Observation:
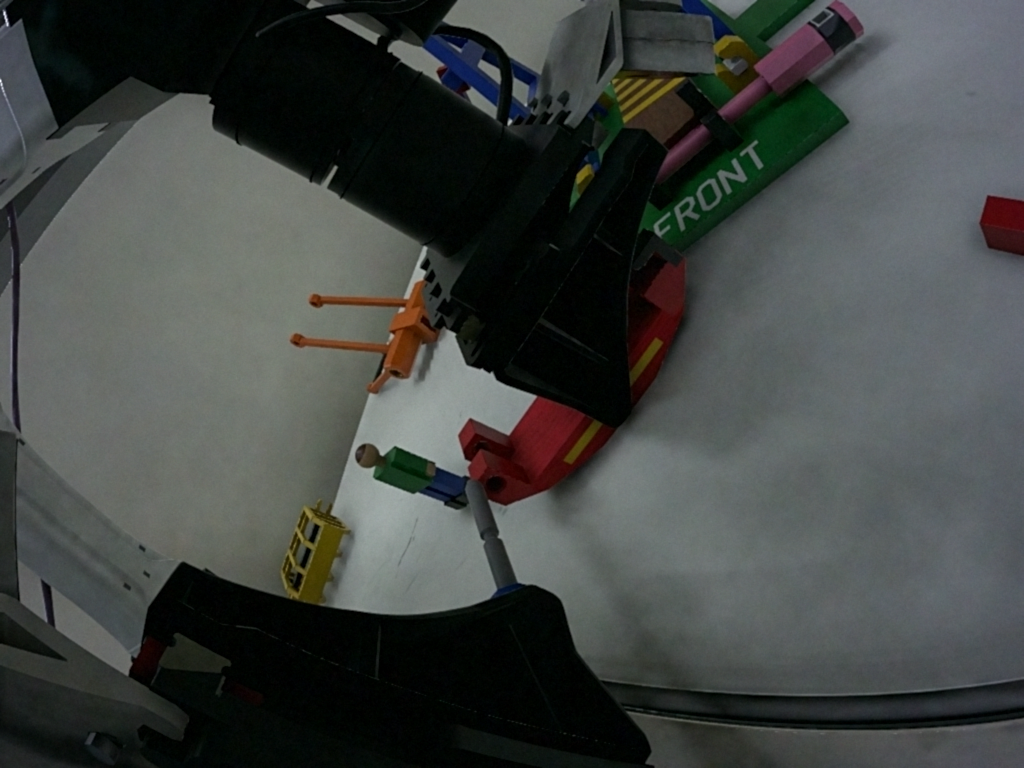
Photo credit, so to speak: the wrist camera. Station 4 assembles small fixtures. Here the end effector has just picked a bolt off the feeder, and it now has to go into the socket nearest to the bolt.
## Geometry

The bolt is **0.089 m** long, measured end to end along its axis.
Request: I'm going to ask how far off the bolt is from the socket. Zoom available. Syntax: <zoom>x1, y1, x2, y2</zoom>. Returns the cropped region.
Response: <zoom>420, 400, 550, 530</zoom>
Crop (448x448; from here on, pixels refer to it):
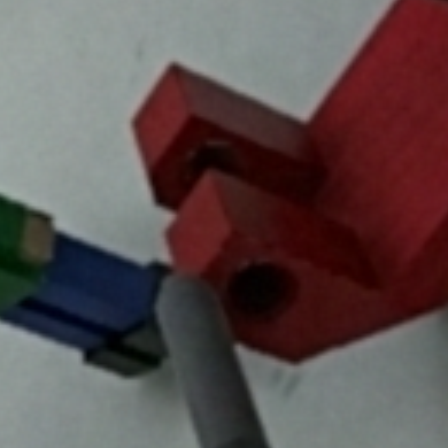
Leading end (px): (180, 285)
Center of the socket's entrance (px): (215, 172)
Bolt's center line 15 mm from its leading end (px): (205, 358)
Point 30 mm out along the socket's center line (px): (263, 298)
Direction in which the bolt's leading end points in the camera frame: [-0.26, -0.45, 0.86]
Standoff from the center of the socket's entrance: 29.4 mm
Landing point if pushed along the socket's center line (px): (140, 160)
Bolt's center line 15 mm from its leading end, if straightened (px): (205, 358)
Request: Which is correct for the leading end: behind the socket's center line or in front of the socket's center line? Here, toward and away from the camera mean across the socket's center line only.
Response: In front
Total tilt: 0.3 degrees
